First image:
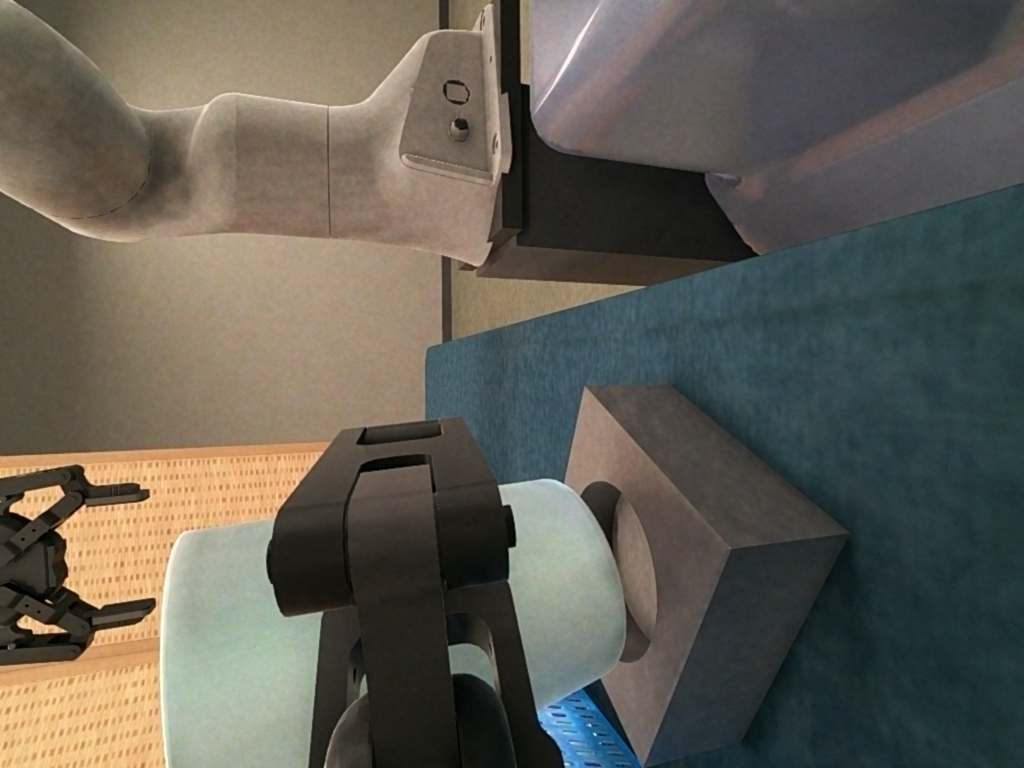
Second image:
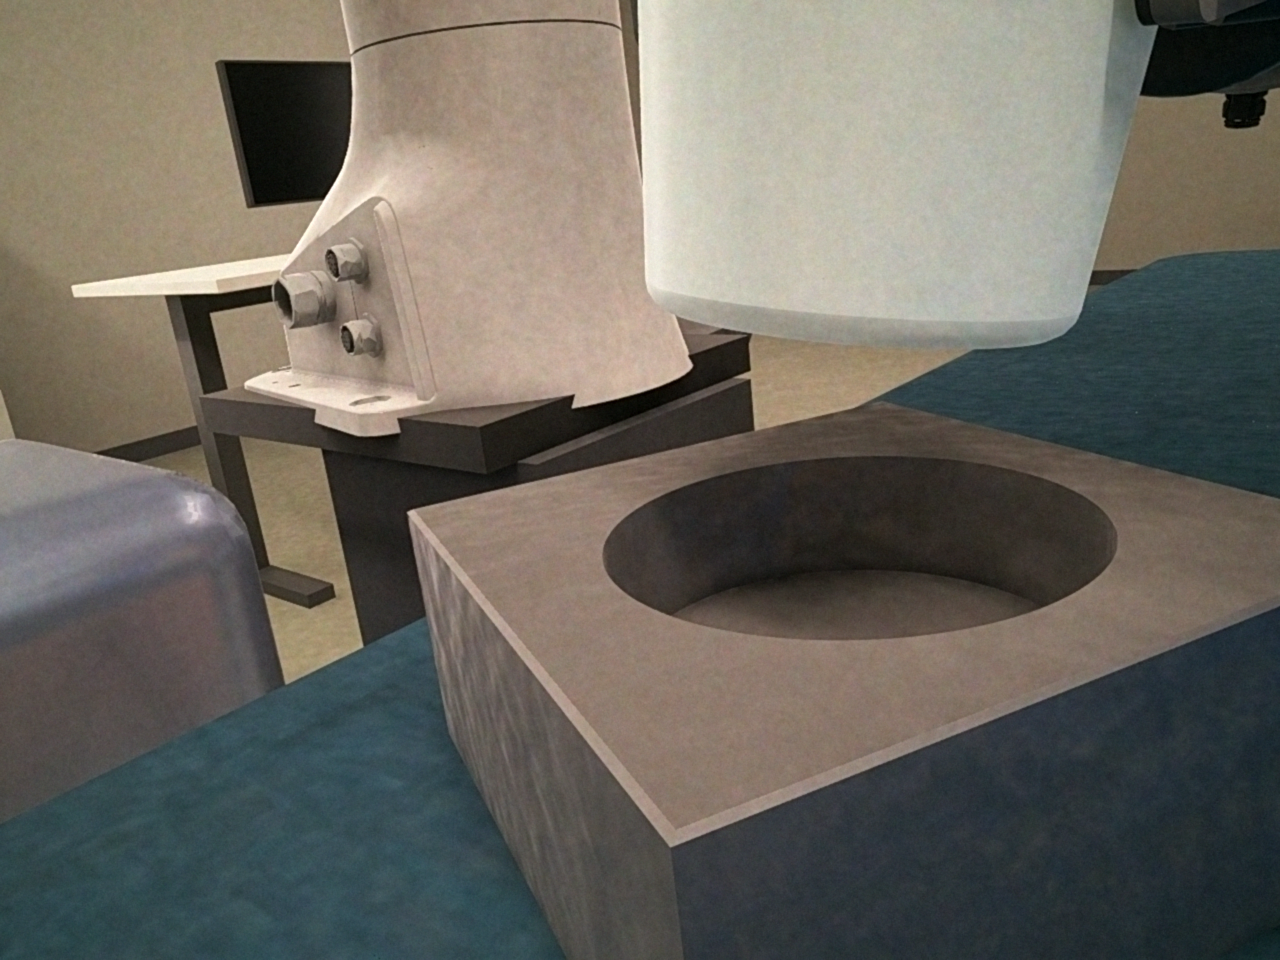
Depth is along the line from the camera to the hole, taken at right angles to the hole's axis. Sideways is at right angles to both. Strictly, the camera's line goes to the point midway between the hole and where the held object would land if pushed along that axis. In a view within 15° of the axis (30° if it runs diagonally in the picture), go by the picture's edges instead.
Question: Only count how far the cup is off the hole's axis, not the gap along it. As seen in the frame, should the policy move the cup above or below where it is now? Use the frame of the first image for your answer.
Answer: Below
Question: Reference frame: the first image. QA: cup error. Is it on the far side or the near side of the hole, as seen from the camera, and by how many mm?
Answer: Near side, 25 mm
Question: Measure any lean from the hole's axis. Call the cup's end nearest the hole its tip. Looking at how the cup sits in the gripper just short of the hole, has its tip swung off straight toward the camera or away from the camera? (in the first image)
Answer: Its tip has swung 2° away from the camera.
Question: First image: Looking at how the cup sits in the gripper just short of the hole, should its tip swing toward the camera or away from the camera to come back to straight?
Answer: Its tip should swing 2° toward the camera.
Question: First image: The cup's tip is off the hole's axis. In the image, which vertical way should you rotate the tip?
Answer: Down
